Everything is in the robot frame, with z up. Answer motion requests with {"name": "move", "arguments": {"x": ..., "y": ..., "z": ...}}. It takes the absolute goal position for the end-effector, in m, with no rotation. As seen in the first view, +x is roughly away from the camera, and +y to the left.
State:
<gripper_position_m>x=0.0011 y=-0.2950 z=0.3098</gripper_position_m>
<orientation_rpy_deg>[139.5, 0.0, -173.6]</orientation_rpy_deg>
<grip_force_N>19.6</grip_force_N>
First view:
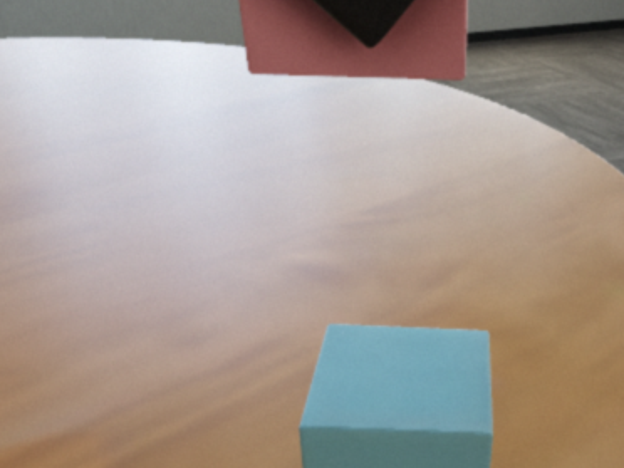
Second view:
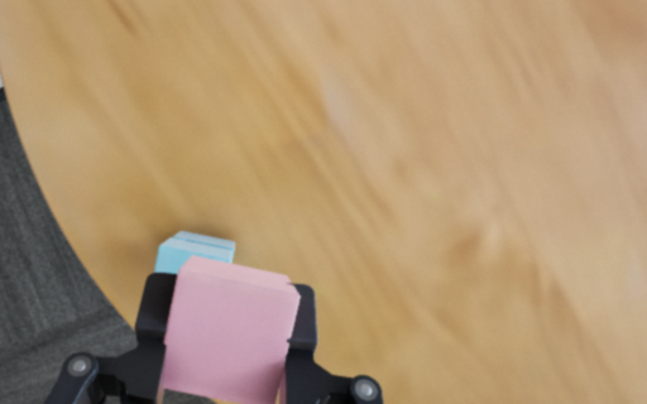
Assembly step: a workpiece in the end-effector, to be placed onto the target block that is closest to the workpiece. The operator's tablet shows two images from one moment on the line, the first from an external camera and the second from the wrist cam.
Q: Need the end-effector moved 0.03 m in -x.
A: {"name": "move", "arguments": {"x": -0.0289, "y": -0.2950, "z": 0.3098}}
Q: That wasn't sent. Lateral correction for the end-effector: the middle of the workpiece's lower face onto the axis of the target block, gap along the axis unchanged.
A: {"name": "move", "arguments": {"x": -0.0160, "y": -0.3015, "z": 0.3098}}
